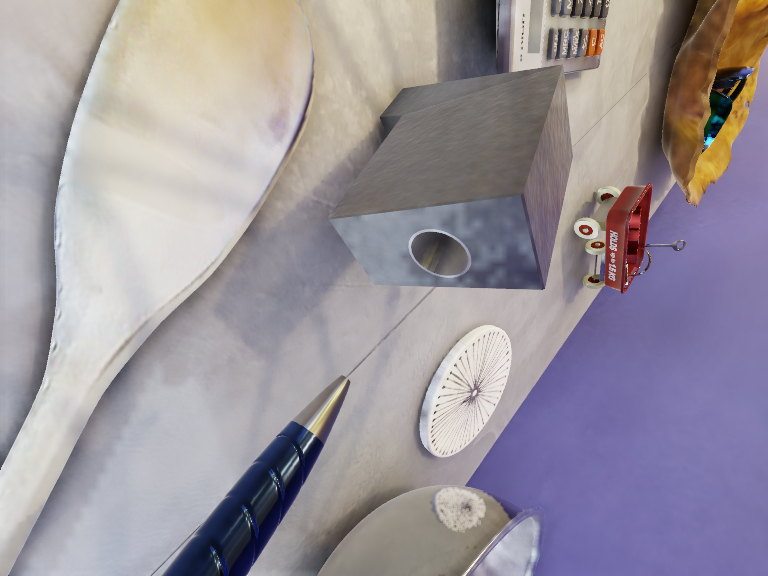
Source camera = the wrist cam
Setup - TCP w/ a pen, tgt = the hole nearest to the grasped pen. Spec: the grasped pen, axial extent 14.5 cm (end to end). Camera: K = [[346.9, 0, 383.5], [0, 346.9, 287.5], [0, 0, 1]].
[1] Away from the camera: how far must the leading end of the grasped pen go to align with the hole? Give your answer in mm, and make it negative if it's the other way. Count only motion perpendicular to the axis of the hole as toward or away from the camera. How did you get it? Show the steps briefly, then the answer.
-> Leading end at [345, 379], hole at [438, 254]
Gap along the axis ≈ 39.2 mm
Pushed straight in, it lands at [408, 255]
Its miss has a component of 13.8 px further from the camera
Scale that way ≈ 2.27 px/mm
Offset = 13.8 / 2.27 = 6.1 mm
Answer: -6.1
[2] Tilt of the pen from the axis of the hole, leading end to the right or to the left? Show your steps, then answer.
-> Leading end at [345, 379]
30 mm back along its center line: [249, 514]
If it were straight, that would be at [270, 526]
The difference has a component of 22.8 px to the left
At about 5.56 px/mm, that's 22.8 / 5.56 = 4.1 mm
Its rear end leans asin(4.1 / 30) = 8° that way, so its leading end points to the right
Answer: Right
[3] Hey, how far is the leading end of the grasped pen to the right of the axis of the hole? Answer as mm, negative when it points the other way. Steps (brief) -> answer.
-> Leading end at [345, 379], hole at [438, 254]
Gap along the axis ≈ 39.2 mm
Pushed straight in, it lands at [408, 255]
Its miss has a component of 27.4 px to the left
Scale that way ≈ 3.63 px/mm
Offset = 27.4 / 3.63 = 7.5 mm
Answer: -7.5
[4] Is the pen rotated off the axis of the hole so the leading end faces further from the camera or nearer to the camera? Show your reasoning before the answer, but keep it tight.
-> If it were straight, the pen would be seen about 75° from end-on
It's seen about 70° from end-on
Its rear end leans 75 - 70 = 5° nearer to the camera, so its leading end points further from the camera
Answer: Further
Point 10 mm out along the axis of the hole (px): [426, 283]
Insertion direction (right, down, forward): [0.40, -0.76, 0.51]
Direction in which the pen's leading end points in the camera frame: [0.50, -0.64, 0.59]
